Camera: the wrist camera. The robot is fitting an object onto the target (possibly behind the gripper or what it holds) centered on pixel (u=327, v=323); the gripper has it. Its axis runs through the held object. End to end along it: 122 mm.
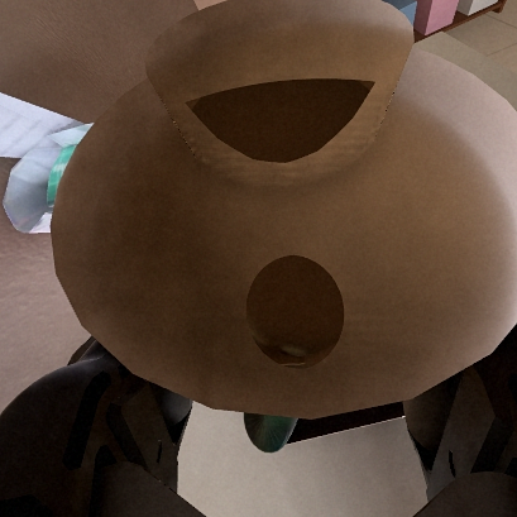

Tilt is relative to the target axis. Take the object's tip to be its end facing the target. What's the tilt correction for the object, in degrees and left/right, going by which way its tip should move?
14° right
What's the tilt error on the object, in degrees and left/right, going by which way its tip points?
14° left
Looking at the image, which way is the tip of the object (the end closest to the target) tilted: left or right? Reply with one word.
left
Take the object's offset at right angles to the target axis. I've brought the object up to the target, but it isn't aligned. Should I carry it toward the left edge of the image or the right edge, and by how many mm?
The right edge, 8.2 mm
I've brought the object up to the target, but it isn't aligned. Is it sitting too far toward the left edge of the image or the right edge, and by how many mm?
The left edge, 8.2 mm
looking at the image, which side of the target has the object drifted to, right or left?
left
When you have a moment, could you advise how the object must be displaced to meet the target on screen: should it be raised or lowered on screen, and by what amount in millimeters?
Lowered, 15.7 mm
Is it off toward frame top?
Yes
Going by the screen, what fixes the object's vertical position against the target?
Bring it lower
